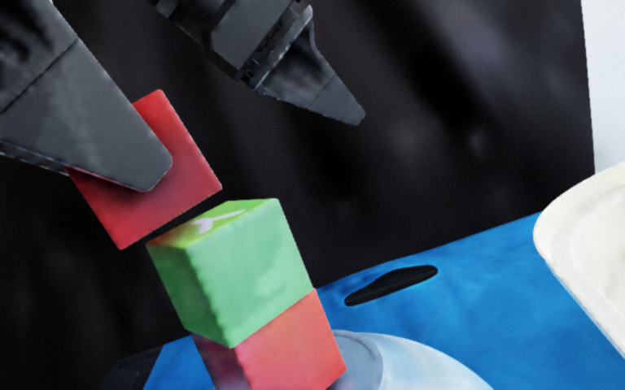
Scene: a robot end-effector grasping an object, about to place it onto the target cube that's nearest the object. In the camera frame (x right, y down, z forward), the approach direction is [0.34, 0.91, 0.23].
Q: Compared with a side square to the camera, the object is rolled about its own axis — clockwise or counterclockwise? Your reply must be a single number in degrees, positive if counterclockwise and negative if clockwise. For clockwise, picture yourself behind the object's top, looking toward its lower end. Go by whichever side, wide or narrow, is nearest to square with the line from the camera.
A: -2.4
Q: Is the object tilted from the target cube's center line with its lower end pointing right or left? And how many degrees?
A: Right, 8.8 deg
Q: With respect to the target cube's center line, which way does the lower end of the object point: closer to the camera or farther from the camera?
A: Closer
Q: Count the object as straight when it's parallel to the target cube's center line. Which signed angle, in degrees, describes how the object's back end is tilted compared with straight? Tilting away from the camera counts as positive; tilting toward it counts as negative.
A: +7.7°
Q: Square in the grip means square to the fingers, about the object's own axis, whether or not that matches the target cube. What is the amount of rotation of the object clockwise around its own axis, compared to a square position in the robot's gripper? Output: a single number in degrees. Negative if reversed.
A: 6.4
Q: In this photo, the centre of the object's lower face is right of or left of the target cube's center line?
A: Left
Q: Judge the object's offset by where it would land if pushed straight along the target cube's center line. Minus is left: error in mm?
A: -8.4 mm
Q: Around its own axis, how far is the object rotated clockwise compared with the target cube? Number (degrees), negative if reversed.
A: 22.3
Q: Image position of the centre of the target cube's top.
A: [209, 220]
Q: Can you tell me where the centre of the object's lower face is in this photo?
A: [174, 216]
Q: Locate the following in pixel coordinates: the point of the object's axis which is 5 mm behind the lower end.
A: [164, 201]
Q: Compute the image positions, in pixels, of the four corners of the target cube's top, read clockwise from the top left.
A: [143, 243], [227, 200], [278, 197], [186, 248]
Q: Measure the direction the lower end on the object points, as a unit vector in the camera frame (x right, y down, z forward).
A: [0.51, 0.85, 0.13]
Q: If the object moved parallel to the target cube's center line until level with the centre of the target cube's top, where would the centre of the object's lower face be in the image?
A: [180, 230]
